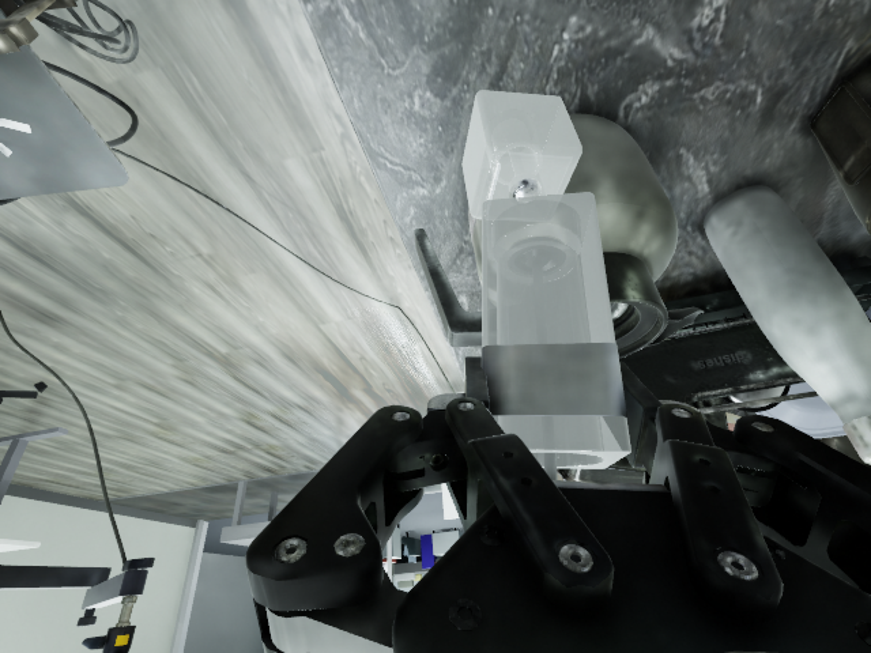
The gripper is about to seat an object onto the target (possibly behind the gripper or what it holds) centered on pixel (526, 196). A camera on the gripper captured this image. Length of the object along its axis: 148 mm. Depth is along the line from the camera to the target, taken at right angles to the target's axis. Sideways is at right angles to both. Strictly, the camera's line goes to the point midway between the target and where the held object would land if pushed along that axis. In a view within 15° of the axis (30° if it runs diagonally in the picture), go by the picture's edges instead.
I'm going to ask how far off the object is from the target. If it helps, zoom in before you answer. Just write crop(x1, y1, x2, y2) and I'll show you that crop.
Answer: crop(470, 160, 620, 310)
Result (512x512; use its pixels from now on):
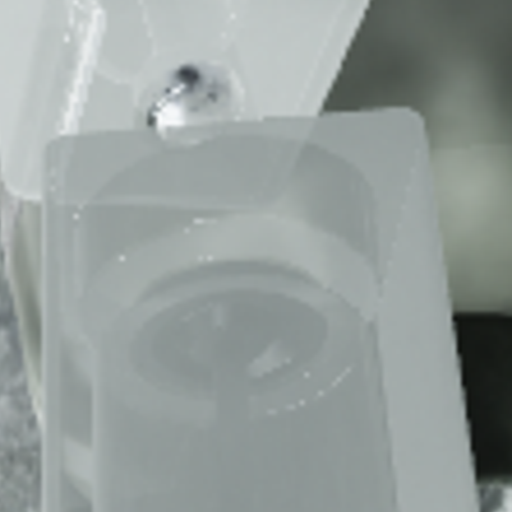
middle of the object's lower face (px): (221, 235)
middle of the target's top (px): (192, 122)
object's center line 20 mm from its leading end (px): (229, 358)
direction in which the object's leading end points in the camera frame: [0.04, -0.91, 0.42]
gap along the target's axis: 22.4 mm
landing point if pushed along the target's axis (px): (190, 125)

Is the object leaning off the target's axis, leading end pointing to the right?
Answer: yes

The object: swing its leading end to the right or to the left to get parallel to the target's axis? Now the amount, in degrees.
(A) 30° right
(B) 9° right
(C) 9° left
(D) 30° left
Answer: C

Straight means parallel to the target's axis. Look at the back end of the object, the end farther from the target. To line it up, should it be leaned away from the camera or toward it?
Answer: Toward it

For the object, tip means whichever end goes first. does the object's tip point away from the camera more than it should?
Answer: no

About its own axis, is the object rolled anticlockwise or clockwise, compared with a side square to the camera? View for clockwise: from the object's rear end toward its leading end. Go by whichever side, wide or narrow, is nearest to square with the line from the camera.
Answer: clockwise
